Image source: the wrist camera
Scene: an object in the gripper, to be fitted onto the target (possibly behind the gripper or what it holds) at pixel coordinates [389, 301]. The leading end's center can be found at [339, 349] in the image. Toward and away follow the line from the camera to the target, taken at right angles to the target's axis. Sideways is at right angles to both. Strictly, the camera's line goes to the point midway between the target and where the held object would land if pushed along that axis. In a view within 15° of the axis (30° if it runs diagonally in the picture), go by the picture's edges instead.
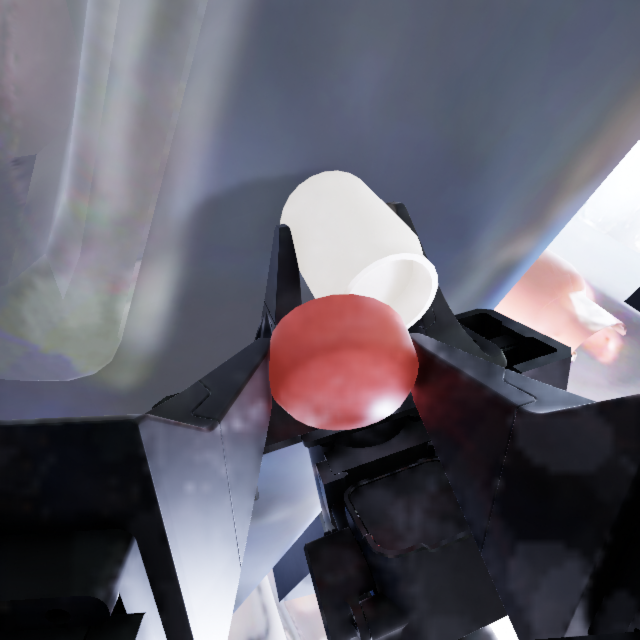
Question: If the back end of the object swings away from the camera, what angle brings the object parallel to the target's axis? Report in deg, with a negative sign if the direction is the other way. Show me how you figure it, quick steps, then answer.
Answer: Leading end at [339, 349]
10 mm back along its center line: [342, 374]
If it were straight, that would be at [351, 373]
The difference has a component of 2.5 px toward the camera
At about 2.14 px/mm, that's 2.5 / 2.14 = 1.2 mm
Its back end leans asin(1.2 / 10) = 7° that way, so its leading end points away from the camera
Final answer: 7
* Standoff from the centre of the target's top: 6.9 mm
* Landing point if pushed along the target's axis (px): [331, 334]
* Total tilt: 14 deg
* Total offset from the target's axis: 20.7 mm
